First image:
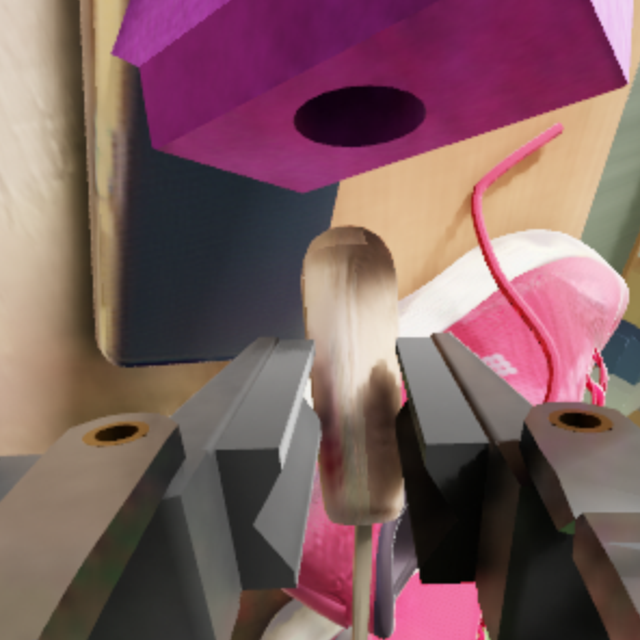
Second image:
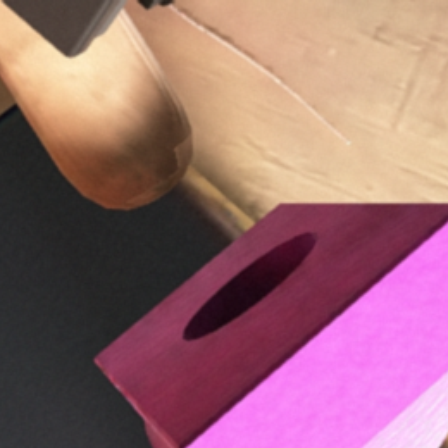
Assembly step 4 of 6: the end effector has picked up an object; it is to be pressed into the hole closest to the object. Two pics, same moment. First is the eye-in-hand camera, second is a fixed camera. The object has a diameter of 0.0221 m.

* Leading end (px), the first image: [346, 231]
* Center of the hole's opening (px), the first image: [359, 120]
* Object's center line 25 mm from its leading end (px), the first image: [353, 342]
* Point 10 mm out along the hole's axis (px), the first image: [363, 173]
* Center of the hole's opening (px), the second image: [249, 285]
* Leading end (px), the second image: [158, 194]
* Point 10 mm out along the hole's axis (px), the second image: [211, 237]
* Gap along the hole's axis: 0.0200 m
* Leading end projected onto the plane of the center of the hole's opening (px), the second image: [232, 288]
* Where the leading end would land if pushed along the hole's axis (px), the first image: [338, 132]

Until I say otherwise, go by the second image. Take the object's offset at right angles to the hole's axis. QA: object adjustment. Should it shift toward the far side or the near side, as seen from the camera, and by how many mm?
Near side, 6.7 mm

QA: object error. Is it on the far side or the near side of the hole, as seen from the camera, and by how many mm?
Far side, 6.7 mm

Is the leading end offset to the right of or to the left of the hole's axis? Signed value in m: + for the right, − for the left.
-0.0025

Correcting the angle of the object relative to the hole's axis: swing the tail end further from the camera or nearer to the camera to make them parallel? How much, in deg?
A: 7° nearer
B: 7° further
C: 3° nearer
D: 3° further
D

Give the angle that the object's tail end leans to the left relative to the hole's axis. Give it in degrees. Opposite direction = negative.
-6
